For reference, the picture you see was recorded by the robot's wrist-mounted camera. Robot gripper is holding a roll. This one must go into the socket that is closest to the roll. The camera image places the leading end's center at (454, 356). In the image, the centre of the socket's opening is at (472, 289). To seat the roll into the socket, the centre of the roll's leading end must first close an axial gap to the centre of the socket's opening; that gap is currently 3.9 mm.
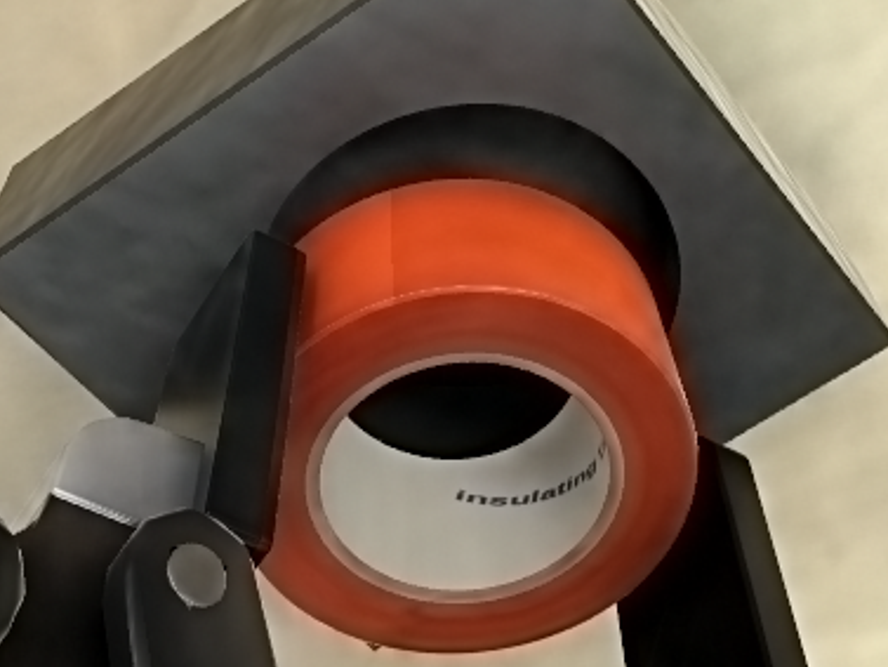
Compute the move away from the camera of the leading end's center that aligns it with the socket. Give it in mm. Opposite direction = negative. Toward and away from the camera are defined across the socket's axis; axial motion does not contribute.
-6.6
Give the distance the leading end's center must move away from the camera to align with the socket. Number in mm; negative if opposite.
-6.6
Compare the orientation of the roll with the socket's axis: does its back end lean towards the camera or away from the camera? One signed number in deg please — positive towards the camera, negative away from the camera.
0
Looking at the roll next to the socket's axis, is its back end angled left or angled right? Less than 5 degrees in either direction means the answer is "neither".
neither
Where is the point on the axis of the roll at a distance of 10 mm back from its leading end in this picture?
(460, 418)
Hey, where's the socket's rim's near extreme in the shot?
(455, 104)
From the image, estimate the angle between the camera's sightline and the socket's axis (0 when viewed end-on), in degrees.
40
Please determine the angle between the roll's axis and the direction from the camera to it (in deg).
42
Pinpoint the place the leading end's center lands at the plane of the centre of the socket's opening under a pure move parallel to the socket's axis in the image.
(452, 334)
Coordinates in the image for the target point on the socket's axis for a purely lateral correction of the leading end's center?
(474, 311)
